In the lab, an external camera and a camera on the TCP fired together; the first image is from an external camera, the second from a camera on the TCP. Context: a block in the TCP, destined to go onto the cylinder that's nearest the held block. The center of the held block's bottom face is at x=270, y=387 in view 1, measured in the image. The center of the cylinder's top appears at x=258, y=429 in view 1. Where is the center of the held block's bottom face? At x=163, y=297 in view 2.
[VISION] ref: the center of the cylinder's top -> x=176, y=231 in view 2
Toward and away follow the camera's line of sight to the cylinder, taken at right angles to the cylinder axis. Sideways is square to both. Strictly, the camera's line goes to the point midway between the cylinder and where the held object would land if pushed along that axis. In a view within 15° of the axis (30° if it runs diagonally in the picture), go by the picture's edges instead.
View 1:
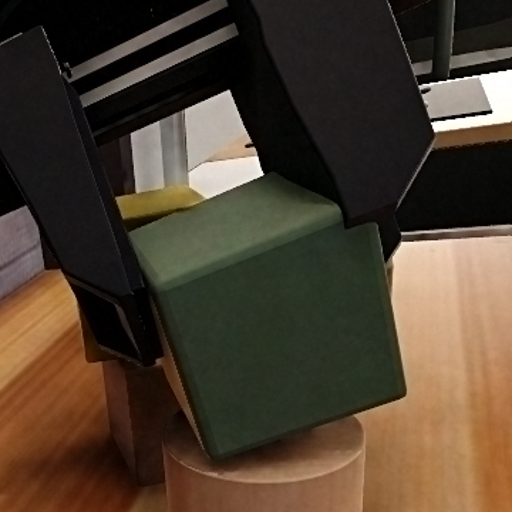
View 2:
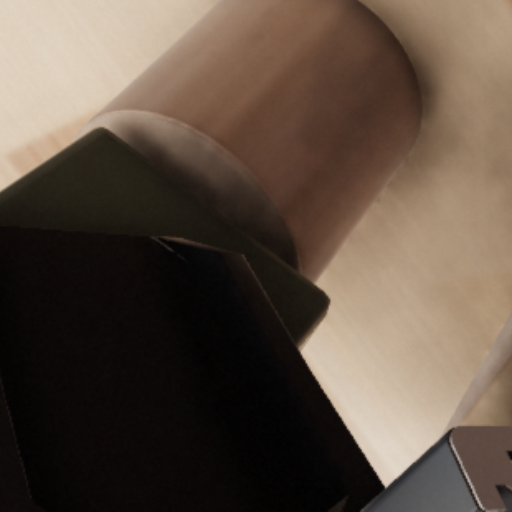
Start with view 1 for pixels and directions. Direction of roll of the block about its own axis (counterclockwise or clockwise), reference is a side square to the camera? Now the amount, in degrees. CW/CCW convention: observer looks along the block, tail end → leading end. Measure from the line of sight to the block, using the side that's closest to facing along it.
counterclockwise, 12°
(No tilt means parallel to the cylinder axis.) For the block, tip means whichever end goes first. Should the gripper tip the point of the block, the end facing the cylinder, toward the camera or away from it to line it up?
Toward the camera
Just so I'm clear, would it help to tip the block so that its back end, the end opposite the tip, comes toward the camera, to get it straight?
No
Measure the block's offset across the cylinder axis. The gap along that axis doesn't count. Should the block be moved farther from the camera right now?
No
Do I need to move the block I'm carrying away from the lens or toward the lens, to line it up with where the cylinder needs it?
I need to move it toward the lens.
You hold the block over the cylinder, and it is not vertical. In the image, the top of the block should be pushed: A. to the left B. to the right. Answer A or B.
B
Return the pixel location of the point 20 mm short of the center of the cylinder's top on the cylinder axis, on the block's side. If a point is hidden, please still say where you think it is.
x=254, y=306
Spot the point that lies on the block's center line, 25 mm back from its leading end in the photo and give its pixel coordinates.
x=228, y=237
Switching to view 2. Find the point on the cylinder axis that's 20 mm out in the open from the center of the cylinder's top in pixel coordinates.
x=56, y=362
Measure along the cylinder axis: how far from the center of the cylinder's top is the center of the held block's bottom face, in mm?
5.4 mm
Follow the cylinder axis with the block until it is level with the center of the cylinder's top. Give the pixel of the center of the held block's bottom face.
x=192, y=264
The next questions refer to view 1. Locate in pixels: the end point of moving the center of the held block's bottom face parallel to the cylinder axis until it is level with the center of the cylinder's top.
x=271, y=418
